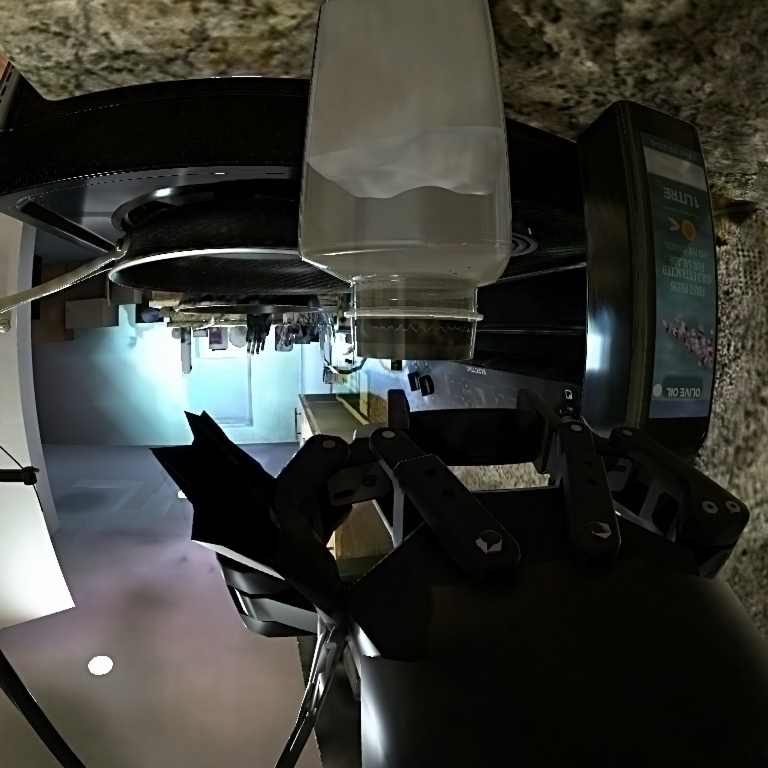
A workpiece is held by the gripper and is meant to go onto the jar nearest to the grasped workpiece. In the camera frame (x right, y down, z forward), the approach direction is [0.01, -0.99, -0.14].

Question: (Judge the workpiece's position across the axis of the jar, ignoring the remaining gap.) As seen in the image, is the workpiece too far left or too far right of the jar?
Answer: Too far right
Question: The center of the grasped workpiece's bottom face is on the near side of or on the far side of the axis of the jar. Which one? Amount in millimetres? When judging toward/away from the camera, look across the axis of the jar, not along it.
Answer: Unclear from this view: somewhere between 17 mm to the near side and 0 mm. A closer look or another angle would help.
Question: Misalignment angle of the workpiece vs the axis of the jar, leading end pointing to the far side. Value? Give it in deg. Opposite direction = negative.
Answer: +16
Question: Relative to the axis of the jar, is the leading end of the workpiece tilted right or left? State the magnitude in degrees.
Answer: 3° left
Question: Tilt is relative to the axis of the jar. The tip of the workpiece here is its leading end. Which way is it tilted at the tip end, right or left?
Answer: left
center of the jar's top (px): (412, 356)
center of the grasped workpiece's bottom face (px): (468, 413)
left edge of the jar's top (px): (353, 354)
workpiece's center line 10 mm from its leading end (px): (469, 438)
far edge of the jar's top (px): (416, 352)
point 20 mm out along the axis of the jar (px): (411, 404)
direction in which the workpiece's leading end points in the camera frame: [0.01, -0.99, 0.15]
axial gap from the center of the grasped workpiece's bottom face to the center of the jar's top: 23 mm
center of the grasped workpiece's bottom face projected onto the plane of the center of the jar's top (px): (471, 358)
